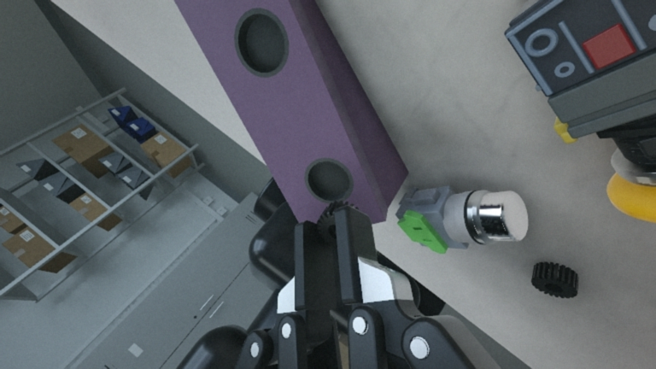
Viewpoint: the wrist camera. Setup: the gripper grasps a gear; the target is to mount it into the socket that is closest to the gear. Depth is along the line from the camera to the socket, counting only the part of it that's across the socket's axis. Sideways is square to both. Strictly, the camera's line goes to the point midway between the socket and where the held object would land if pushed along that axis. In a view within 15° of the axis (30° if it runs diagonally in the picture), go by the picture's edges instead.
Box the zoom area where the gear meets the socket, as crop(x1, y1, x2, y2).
crop(300, 150, 440, 290)
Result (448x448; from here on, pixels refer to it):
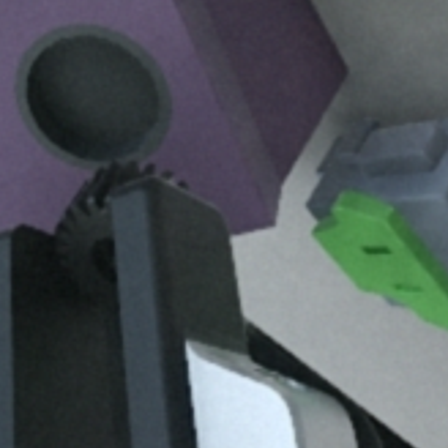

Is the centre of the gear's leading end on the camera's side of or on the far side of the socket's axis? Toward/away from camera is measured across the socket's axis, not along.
far side

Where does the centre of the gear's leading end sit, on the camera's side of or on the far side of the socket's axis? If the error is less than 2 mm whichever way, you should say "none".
far side

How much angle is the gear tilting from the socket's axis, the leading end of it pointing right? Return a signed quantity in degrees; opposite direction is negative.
3
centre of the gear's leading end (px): (142, 218)
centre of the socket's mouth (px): (91, 100)
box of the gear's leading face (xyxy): [79, 158, 209, 274]
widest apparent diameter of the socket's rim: 140 px
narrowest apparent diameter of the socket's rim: 118 px
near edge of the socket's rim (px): (118, 44)
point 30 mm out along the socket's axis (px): (32, 190)
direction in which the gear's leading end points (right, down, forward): [0.34, -0.43, 0.84]
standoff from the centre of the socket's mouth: 18.0 mm
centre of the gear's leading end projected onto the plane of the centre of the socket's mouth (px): (165, 162)
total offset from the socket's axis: 17.3 mm
